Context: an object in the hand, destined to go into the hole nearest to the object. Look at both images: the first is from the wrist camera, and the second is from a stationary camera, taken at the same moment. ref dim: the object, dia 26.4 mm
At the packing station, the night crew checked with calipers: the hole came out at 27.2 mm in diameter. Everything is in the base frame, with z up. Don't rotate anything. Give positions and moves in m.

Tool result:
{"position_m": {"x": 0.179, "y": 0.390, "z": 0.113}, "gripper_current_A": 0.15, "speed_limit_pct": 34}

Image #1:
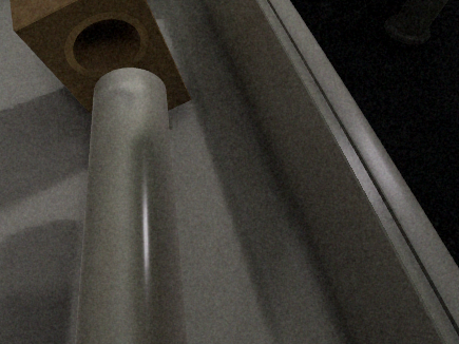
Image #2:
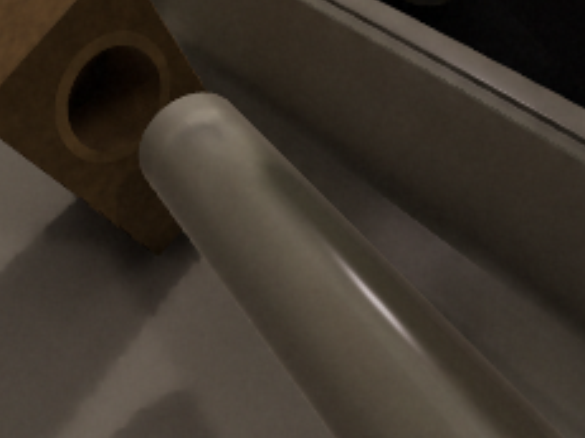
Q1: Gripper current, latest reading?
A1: 0.15 A
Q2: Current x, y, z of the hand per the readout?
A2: {"x": 0.179, "y": 0.390, "z": 0.113}
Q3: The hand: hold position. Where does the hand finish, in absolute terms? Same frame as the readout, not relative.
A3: {"x": 0.179, "y": 0.390, "z": 0.113}
